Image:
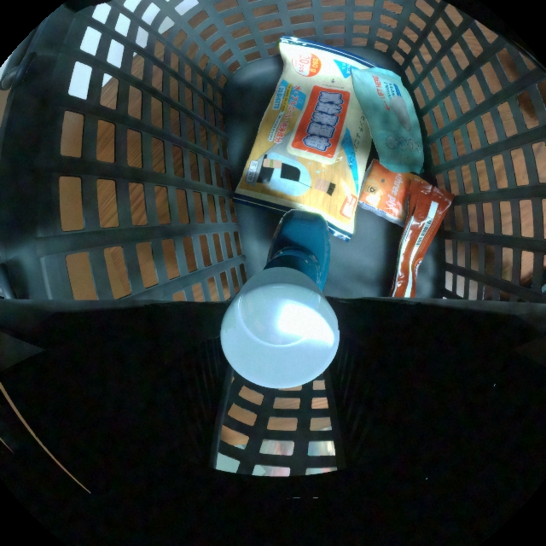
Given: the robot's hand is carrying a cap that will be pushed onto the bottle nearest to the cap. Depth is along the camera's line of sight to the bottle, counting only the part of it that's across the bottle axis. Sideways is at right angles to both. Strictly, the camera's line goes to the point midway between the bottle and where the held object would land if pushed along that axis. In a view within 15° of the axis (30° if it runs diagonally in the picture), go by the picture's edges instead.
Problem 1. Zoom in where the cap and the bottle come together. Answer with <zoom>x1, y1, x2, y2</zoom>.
<zoom>180, 200, 330, 350</zoom>
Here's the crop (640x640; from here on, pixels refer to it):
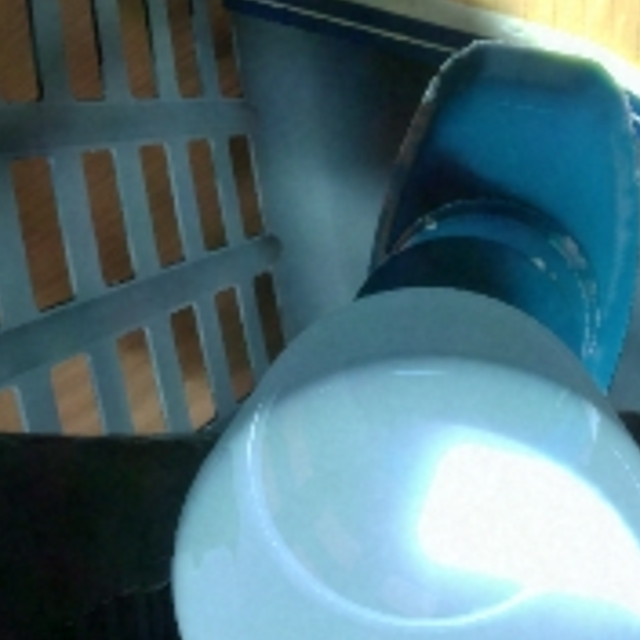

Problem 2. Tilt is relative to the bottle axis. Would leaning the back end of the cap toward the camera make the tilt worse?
Yes

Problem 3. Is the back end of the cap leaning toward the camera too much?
Yes

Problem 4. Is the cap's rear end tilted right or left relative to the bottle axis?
Right

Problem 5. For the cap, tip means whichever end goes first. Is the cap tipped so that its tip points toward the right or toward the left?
Its tip points toward the left.

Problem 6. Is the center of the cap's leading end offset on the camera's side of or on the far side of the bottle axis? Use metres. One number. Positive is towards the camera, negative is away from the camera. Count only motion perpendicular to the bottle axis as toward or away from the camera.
-0.0049

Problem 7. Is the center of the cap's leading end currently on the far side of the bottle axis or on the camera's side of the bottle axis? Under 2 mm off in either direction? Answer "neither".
Far side

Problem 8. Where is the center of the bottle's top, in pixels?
(459, 359)

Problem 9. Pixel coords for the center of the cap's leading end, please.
(427, 470)

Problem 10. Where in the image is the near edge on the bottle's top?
(514, 250)

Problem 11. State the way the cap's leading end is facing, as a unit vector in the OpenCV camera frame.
[0.03, -0.19, 0.98]

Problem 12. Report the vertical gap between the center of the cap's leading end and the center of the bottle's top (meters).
0.0192 m

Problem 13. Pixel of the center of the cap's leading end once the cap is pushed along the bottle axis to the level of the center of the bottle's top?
(457, 408)
